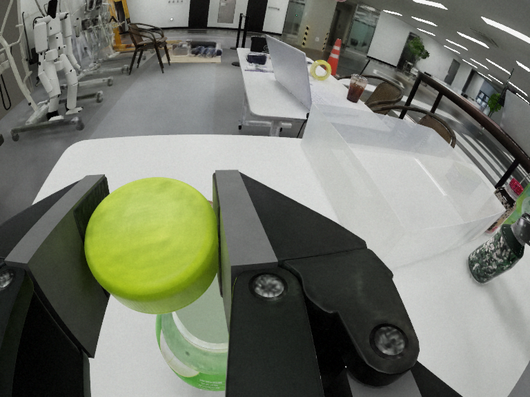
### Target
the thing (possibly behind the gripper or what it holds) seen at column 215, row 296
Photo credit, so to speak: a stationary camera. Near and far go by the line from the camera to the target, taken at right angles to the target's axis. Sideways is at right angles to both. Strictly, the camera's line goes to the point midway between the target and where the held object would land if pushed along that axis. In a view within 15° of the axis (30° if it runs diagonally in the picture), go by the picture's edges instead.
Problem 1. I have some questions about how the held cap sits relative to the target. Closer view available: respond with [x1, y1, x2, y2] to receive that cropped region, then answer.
[70, 157, 310, 397]
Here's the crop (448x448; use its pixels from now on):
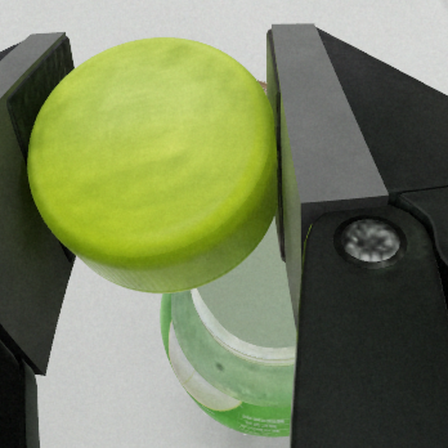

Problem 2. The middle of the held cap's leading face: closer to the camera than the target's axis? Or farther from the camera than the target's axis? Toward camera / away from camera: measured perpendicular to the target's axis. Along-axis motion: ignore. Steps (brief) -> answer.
Bottom at (163, 177), target at (272, 260)
Gap along the axis ≈ 18.0 mm
Pushed straight on, it lands at (188, 232)
Its miss has a component of 49.6 px farther from the camera
Scale that way ≈ 5.75 px/mm
Offset = 49.6 / 5.75 = 8.6 mm
Answer: farther

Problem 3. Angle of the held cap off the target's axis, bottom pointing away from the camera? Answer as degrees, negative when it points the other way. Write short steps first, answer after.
Bottom at (163, 177)
10 mm back along its center line: (144, 134)
If it were straight, that would be at (145, 131)
The difference has a component of 2.5 px closer to the camera
At about 7.15 px/mm, that's 2.5 / 7.15 = 0.3 mm
Its tail end leans asin(0.3 / 10) = 2° that way, so its bottom points farther from the camera
Answer: 2

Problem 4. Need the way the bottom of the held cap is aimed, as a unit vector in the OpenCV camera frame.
[-0.16, 0.66, 0.74]

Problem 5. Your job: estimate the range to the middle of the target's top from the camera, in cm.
7.0 cm

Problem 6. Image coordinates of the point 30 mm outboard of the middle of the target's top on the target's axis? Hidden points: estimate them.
(266, 161)
